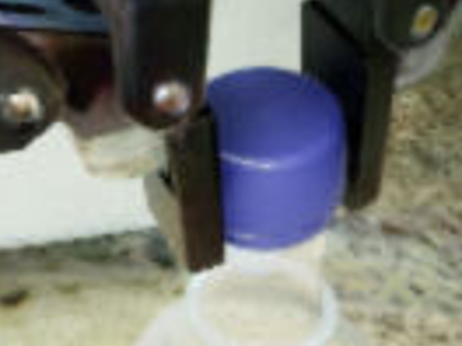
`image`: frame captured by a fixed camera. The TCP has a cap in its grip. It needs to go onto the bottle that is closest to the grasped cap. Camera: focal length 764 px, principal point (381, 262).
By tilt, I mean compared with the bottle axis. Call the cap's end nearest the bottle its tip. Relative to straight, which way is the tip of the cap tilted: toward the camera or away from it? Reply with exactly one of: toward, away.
away
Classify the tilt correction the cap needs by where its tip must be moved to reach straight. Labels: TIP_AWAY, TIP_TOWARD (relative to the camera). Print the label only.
TIP_TOWARD
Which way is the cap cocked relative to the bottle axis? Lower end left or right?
Right
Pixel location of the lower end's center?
(266, 198)
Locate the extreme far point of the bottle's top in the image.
(272, 203)
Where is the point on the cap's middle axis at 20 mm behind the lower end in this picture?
(262, 117)
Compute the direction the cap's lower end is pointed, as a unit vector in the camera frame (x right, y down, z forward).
[-0.08, 0.65, 0.75]
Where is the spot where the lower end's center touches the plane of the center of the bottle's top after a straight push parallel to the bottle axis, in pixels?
(263, 232)
